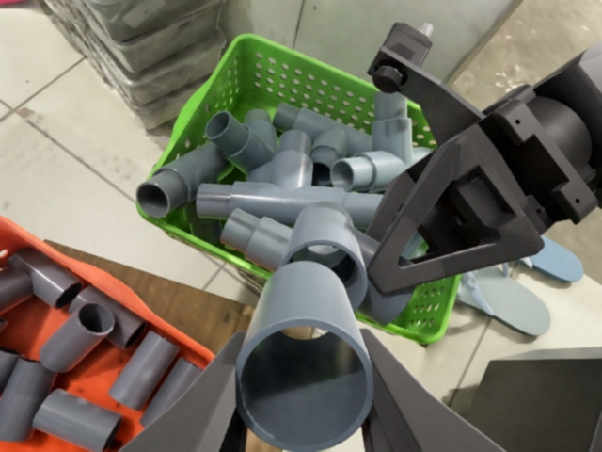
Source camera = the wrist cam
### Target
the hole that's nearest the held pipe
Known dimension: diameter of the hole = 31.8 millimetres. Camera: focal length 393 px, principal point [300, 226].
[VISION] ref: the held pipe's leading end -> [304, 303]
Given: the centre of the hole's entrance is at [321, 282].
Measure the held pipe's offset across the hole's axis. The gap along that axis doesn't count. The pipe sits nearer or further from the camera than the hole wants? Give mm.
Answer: Nearer, 1.4 mm.
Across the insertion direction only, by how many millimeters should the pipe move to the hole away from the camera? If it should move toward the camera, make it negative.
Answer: +1.4 mm
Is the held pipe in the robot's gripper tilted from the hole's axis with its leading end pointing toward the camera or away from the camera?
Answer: away
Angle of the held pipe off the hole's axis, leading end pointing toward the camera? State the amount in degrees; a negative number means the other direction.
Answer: -6
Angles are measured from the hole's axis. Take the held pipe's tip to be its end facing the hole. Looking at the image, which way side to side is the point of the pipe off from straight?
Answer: Left
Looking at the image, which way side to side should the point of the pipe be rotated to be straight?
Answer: Right
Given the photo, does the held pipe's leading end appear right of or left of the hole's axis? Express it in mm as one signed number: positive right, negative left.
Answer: -5.9
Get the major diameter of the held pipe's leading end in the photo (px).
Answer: 86 px
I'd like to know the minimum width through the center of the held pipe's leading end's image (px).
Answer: 83 px
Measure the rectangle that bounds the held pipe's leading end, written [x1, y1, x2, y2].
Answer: [260, 260, 347, 344]
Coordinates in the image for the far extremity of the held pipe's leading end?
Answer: [300, 344]
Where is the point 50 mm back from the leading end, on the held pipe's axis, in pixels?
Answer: [303, 372]
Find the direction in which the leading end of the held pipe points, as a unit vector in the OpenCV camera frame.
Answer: [0.01, -0.12, 0.99]
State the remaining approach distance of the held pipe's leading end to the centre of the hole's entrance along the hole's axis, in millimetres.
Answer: 24.9 mm
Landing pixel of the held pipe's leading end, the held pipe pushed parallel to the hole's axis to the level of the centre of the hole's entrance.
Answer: [307, 278]
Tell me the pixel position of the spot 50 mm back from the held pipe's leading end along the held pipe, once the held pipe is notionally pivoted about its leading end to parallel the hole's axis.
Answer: [291, 393]
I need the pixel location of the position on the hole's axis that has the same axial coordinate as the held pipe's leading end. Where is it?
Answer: [320, 308]
